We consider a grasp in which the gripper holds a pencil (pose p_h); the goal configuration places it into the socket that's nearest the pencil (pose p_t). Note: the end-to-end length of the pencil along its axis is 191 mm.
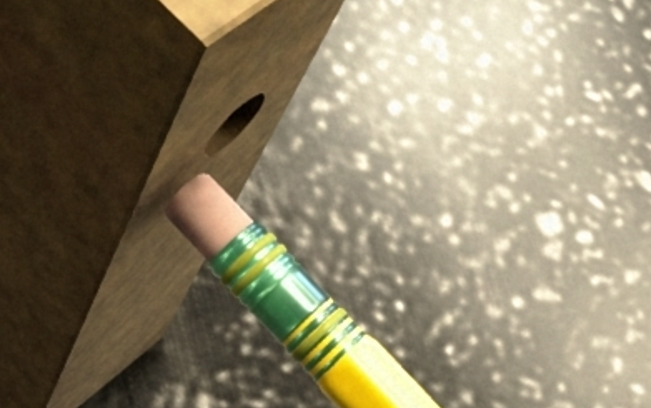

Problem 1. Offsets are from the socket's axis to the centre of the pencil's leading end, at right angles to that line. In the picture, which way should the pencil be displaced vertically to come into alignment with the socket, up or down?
Up

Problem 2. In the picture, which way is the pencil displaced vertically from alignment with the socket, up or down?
Down

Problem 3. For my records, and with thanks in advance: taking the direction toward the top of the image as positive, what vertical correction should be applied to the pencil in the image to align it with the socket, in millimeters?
+8.6 mm

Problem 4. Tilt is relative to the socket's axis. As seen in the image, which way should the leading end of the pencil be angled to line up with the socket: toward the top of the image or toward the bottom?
bottom

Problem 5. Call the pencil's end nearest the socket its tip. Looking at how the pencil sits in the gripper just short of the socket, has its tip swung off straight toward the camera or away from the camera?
Its tip has swung 4.2° toward the camera.

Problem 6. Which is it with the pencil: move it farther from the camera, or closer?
Move it farther from the camera, 2.3 mm.

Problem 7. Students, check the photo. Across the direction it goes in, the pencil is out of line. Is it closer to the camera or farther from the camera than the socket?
Closer

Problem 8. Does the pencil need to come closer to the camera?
No.
